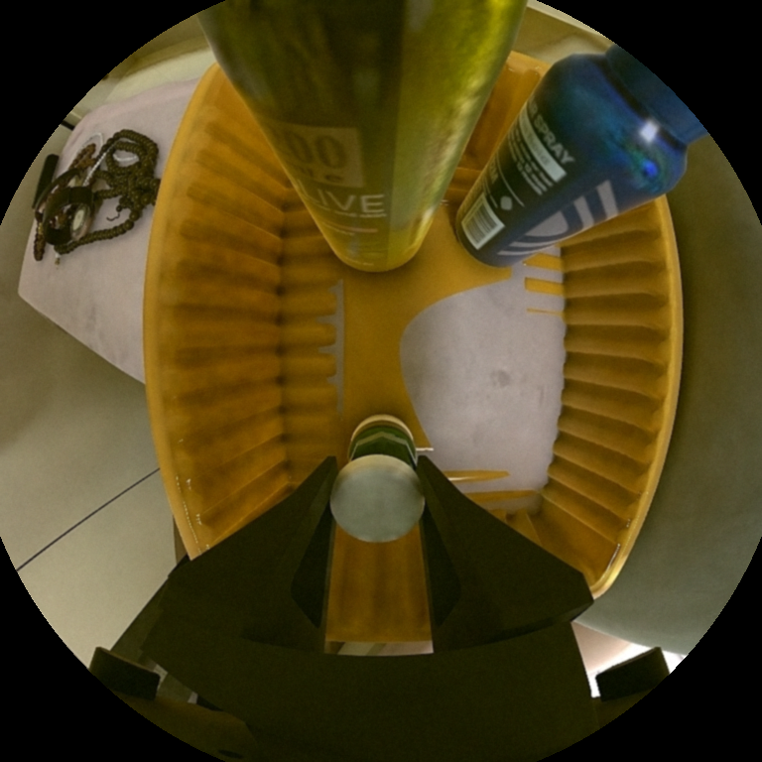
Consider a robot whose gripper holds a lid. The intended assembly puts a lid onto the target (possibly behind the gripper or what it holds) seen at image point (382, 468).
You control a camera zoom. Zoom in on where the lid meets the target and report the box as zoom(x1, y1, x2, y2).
zoom(320, 420, 470, 570)
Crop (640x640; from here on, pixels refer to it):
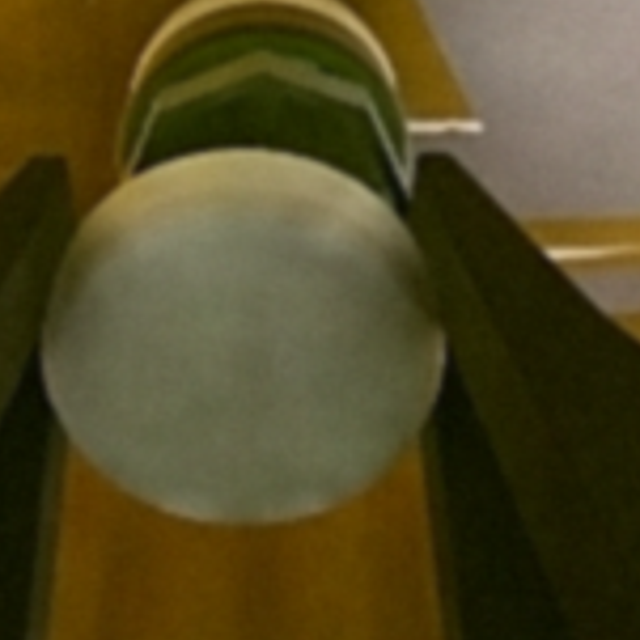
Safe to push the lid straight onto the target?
Not yet. Shift the lid 0.18 cm to the right and 0.54 cm nearer to the camera. Then push it straight on.
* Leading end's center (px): (243, 321)
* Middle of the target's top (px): (264, 209)
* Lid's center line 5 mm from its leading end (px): (242, 351)
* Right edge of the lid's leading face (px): (434, 318)
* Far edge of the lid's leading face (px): (243, 469)
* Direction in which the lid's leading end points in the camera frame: [0.00, -0.13, 0.99]
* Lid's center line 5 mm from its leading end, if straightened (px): (242, 351)
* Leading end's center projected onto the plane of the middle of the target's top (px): (244, 260)
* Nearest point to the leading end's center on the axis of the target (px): (265, 266)
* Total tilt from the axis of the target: 0°
